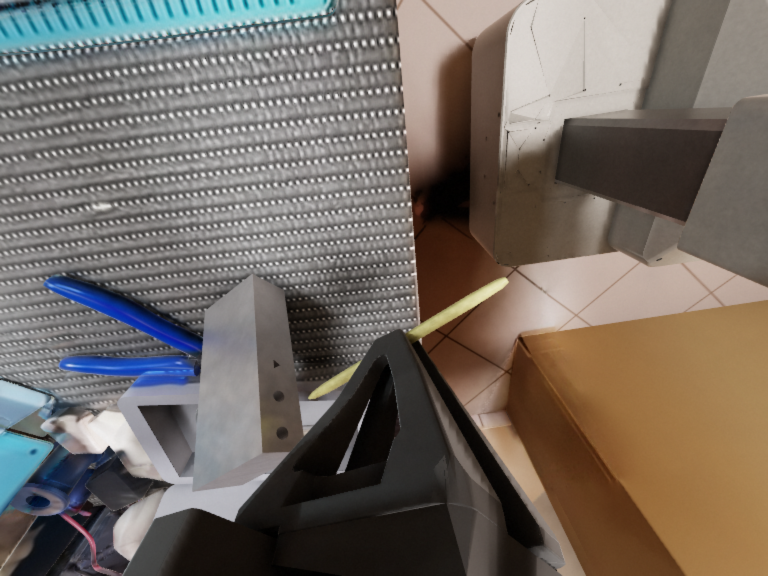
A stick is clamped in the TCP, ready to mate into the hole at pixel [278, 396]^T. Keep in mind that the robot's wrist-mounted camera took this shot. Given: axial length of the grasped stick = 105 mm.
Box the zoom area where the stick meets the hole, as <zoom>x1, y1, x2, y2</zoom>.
<zoom>250, 330, 350, 430</zoom>
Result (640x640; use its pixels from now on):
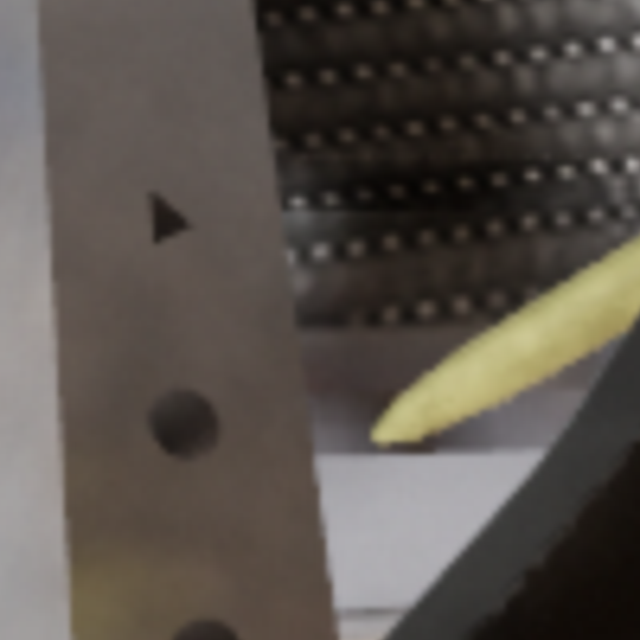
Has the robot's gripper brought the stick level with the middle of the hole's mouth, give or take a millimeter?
no
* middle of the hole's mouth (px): (185, 423)
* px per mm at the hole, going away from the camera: 9.6
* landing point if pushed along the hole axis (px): (255, 508)
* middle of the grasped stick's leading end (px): (379, 436)
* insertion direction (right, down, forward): [-0.81, 0.53, 0.26]
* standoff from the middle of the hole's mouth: 13 mm
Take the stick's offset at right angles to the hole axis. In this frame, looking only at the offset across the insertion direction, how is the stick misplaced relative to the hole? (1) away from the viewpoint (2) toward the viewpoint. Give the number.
1
